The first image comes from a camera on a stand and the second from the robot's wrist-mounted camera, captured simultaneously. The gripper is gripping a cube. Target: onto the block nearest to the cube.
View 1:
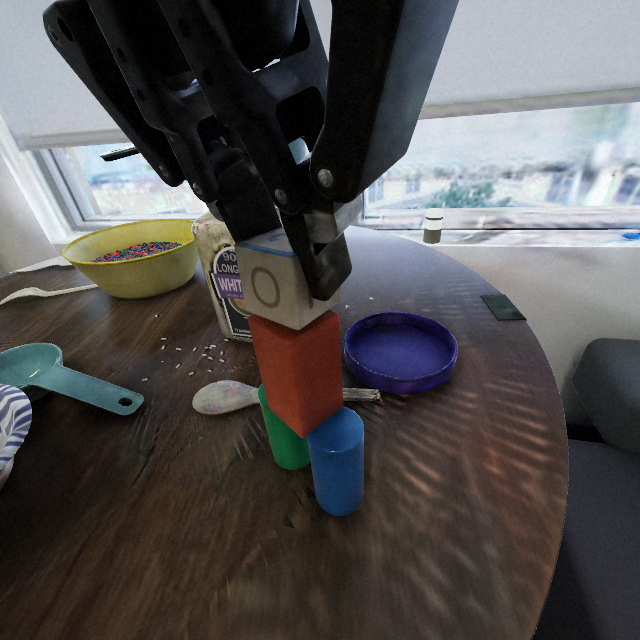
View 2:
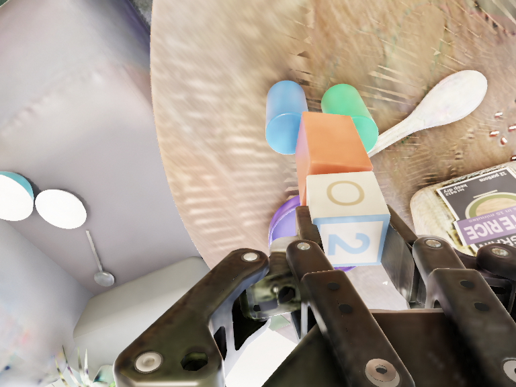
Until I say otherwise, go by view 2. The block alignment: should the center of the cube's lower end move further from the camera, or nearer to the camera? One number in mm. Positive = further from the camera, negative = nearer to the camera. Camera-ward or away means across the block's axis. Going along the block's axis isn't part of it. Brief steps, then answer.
View 2: leading end at (338, 197), block at (335, 190)
View 1: leading end at (294, 306), block at (292, 314)
Let g be the gap along the axis, d the offset away from view 2's camera, and s the offset to the right in view 2
s ≈ 0.2 mm
In view 2 it looks 3.8 mm out along the axis: 0.59 g + 0.81 d = 3.8
In view 1 it looks 3.4 mm out along the axis: 0.85 g + 0.45 d + 0.28 s = 3.4
Solving: g = 2.4 mm, d = 3.0 mm
Answer: -3.0
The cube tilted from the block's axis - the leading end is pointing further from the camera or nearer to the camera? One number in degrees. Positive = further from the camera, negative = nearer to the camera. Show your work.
If it were straight, the cube would be seen about 37° from end-on
It's seen about 41° from end-on
Its tail end leans 41 - 37 = 4° further from the camera, so its leading end points nearer to the camera
Answer: -4
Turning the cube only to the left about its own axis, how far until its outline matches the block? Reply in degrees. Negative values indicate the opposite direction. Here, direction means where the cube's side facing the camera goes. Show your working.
Across its leading end, its midline runs from (306, 199) to (370, 195)
Matched to the block, that would run from (306, 195) to (369, 200)
So it's rolled about 11° to the left
Answer: -11
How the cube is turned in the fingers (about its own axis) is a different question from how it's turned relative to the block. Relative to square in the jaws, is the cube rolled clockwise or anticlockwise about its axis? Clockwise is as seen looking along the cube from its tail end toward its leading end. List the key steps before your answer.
Across its leading end, its midline runs from (306, 199) to (370, 195)
Square in the fingers, that would run from (306, 198) to (369, 197)
So it's rolled about 3° anticlockwise
Answer: anticlockwise
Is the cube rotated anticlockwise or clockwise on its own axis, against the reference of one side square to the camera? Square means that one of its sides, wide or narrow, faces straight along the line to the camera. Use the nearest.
clockwise
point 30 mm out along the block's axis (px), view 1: (283, 249)
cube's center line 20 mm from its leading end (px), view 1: (290, 263)
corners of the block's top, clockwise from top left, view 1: (245, 316), (297, 291), (340, 312), (286, 344)
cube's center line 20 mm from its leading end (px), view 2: (345, 226)
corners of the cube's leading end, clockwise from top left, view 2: (305, 174), (373, 169), (367, 219), (306, 222)
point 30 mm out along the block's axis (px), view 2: (346, 231)
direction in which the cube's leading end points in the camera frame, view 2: [0.02, -0.62, 0.78]
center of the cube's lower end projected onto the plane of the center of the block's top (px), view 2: (337, 194)
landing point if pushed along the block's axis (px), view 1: (295, 311)
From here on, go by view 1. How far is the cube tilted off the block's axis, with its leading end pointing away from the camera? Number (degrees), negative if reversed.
-3
